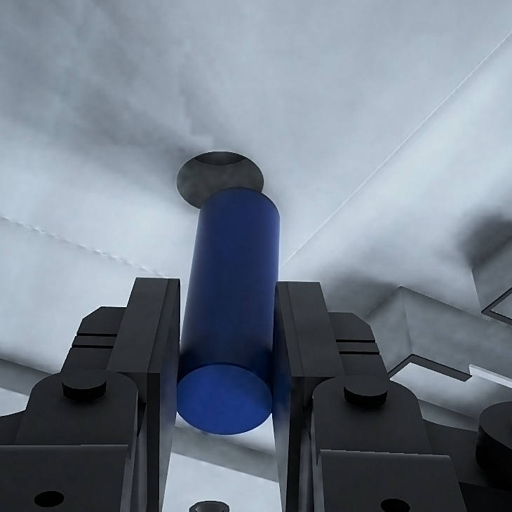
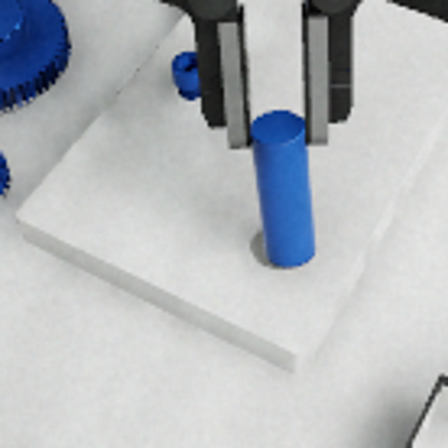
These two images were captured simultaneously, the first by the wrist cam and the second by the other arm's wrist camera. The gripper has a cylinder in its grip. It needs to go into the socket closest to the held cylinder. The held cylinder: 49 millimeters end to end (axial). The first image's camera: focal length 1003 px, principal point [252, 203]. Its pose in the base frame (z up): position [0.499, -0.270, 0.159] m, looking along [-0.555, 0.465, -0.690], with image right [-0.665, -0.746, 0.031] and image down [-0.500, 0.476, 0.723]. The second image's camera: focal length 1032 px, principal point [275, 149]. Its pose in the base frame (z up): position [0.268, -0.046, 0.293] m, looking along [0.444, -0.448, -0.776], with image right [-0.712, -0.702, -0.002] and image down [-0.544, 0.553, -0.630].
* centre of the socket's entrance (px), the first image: [220, 183]
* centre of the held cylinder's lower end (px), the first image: [239, 219]
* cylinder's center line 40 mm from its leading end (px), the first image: [226, 360]
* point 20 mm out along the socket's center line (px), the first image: [221, 260]
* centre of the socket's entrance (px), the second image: [277, 246]
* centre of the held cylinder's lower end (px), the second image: [290, 250]
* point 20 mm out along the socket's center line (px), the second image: [277, 209]
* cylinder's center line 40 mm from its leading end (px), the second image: [279, 151]
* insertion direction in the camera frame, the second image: [0.00, 0.63, 0.78]
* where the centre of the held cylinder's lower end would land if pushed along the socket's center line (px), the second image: [290, 259]
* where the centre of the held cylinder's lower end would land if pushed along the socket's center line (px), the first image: [238, 201]
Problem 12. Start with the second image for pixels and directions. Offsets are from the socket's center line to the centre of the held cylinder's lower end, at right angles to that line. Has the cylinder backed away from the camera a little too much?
No
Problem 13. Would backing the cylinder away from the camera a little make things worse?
No
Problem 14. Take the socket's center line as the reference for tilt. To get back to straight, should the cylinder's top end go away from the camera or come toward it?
Toward
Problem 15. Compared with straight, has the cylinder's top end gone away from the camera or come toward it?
Away
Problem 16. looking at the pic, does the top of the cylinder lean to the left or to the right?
left
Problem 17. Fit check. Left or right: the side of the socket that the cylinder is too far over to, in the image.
Right
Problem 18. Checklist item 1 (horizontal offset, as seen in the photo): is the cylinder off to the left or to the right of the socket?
Right
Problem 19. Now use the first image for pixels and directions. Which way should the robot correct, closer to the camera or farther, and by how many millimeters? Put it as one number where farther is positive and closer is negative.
-5 mm
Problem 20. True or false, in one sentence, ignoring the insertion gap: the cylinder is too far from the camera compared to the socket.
True, it is too far from the camera.
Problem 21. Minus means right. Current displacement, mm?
-4 mm
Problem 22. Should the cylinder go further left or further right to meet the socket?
left
